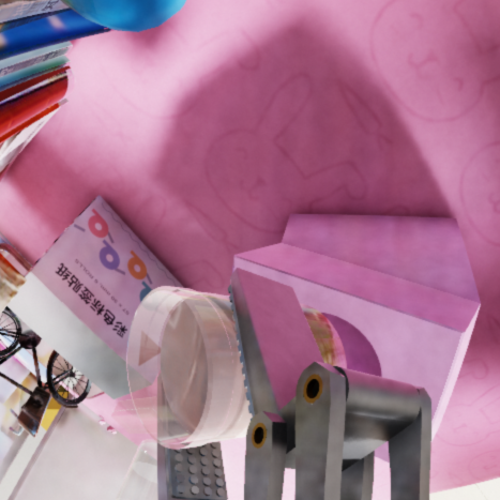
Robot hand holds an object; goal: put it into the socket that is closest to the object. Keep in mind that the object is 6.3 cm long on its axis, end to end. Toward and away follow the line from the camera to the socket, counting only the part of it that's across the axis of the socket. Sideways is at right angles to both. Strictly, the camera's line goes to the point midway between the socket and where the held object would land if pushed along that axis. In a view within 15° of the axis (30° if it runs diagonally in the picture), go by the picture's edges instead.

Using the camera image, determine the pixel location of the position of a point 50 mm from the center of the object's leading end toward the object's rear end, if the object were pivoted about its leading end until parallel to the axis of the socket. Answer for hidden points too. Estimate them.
[216, 416]

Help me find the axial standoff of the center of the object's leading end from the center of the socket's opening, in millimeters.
26.8 mm

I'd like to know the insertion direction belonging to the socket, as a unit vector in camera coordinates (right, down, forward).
[0.60, -0.19, 0.78]

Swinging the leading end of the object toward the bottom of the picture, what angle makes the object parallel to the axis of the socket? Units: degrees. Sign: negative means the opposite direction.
-22

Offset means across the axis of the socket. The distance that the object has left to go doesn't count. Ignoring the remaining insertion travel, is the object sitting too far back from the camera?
No.

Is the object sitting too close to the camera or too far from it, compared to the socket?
Too close

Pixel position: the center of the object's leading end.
[295, 364]

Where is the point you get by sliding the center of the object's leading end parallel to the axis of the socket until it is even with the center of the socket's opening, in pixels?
[326, 343]

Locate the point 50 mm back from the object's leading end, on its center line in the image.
[194, 366]

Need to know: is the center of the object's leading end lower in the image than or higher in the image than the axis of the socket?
Higher

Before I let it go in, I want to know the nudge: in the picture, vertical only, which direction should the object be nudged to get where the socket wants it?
Down

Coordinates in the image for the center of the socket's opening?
[325, 366]

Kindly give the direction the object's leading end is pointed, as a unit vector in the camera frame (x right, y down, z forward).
[0.76, 0.12, 0.63]

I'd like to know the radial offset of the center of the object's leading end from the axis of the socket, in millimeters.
11.6 mm
